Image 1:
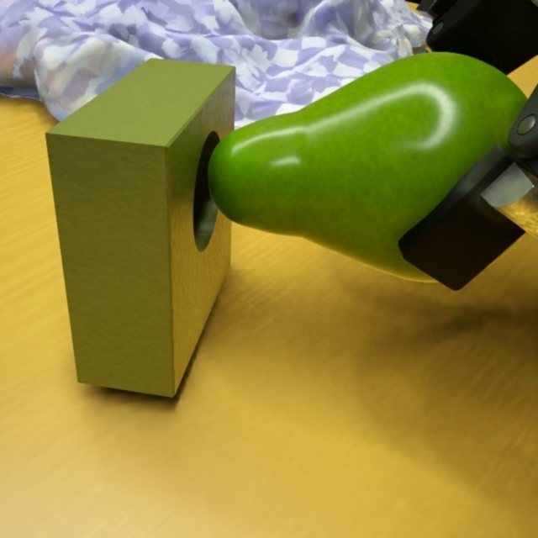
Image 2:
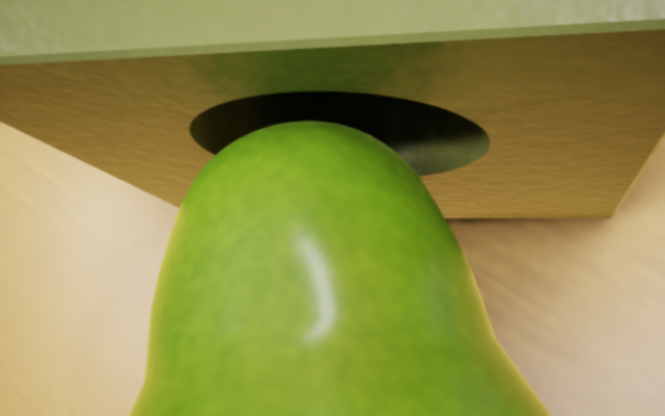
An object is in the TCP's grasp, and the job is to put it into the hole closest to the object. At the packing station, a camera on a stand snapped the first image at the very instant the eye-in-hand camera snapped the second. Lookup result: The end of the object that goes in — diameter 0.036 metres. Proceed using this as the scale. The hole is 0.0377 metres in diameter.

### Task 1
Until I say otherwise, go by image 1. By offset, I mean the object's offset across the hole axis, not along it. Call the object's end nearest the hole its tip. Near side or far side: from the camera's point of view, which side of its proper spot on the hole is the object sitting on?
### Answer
Near side

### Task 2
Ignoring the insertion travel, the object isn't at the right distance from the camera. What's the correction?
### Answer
Move it farther from the camera.

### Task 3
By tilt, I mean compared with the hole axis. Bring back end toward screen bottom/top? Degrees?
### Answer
Toward screen bottom, 9°

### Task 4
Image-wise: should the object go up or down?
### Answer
Down

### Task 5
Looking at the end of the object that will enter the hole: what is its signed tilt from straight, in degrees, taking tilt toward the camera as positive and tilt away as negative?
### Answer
9°
